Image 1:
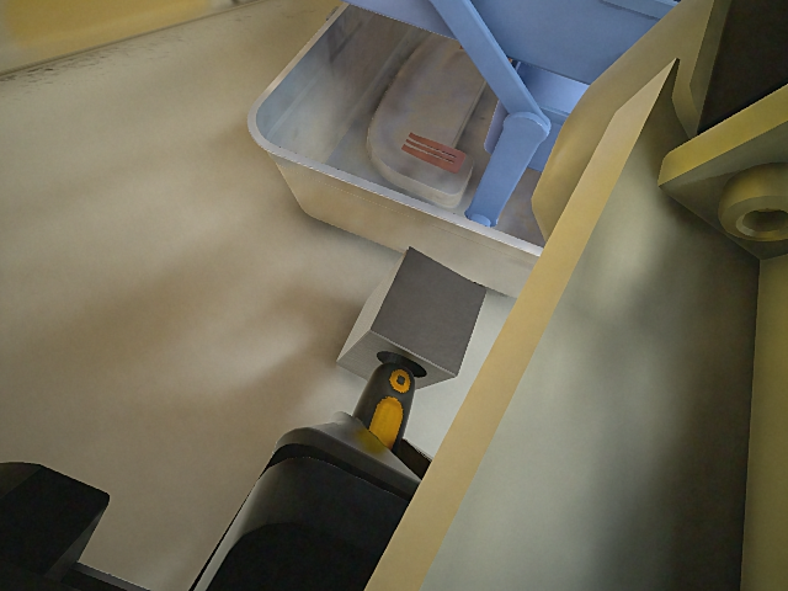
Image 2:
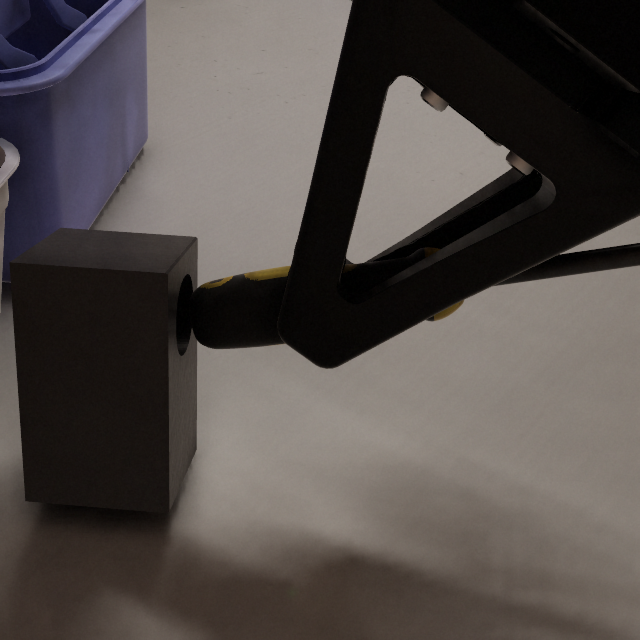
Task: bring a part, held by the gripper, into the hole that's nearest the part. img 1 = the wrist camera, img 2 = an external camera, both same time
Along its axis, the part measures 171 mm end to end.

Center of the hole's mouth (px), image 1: (401, 364)
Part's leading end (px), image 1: (397, 369)
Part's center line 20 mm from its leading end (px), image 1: (378, 423)
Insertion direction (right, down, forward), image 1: [0.38, -0.82, 0.43]
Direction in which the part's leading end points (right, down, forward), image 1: [0.30, -0.72, 0.62]
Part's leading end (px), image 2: (192, 318)
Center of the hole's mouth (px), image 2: (185, 314)
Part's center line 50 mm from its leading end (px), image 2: (406, 287)
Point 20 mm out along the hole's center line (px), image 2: (270, 321)
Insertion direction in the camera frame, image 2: [-1.00, -0.07, 0.06]
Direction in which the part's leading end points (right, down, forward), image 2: [-0.98, 0.14, 0.13]
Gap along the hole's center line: 1.9 mm
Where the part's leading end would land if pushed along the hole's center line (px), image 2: (184, 317)
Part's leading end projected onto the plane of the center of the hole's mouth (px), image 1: (399, 364)
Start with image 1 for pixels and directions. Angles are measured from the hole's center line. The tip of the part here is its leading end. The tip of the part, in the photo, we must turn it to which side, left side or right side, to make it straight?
right
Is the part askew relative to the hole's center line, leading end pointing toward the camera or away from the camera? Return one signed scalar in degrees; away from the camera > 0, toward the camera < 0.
12.4
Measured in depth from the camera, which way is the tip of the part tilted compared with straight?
Away from the camera
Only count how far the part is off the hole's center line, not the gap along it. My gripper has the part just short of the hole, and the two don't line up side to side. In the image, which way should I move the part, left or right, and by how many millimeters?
Right, 0.6 mm
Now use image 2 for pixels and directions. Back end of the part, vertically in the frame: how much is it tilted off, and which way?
12.0°, up
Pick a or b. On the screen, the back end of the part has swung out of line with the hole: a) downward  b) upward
b
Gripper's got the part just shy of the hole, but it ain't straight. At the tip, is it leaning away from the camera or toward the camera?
Away
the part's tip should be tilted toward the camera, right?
yes
